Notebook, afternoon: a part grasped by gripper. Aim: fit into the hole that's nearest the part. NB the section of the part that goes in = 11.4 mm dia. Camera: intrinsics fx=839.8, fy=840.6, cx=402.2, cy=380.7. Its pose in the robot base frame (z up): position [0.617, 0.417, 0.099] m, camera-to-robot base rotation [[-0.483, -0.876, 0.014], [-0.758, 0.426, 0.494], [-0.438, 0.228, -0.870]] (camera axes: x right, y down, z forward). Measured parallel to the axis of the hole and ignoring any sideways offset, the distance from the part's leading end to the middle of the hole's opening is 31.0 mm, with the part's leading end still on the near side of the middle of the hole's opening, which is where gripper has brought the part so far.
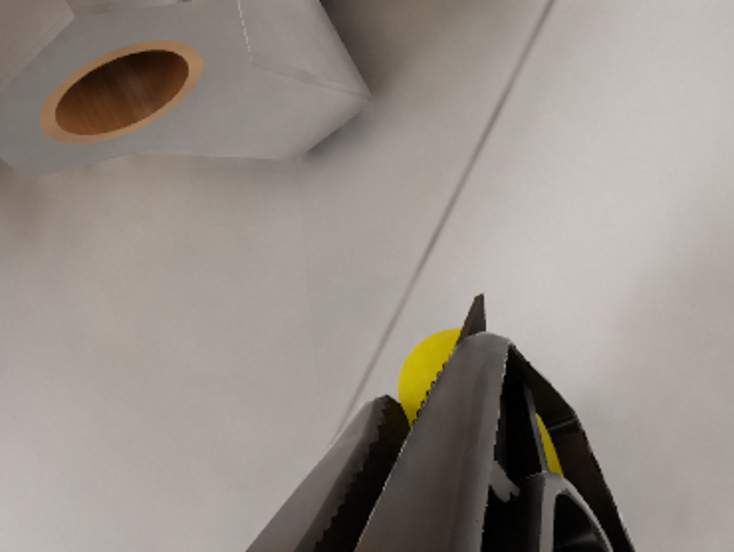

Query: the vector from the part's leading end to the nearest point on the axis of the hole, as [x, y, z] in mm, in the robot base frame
[0.0, 12.1, 6.1]

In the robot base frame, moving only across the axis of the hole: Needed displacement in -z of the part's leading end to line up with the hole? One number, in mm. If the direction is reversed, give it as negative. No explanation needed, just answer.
-6.1

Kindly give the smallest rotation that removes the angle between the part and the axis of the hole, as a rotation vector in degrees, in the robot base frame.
[0, -4, 5]

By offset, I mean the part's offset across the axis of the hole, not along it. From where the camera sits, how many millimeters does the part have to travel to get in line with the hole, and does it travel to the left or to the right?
13.5 mm, to the left

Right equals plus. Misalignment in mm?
13.5 mm

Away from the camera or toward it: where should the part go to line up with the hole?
Away from it

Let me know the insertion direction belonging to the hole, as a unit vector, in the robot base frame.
[1.00, 0.00, 0.00]

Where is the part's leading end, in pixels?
(435, 332)

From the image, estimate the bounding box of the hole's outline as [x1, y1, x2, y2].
[55, 50, 188, 135]

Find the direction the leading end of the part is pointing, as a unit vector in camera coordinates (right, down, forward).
[-0.39, -0.92, 0.03]

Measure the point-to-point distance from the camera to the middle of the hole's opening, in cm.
8.0 cm

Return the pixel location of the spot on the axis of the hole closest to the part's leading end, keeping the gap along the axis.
(296, 409)

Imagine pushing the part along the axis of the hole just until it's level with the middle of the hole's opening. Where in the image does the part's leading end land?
(259, 15)
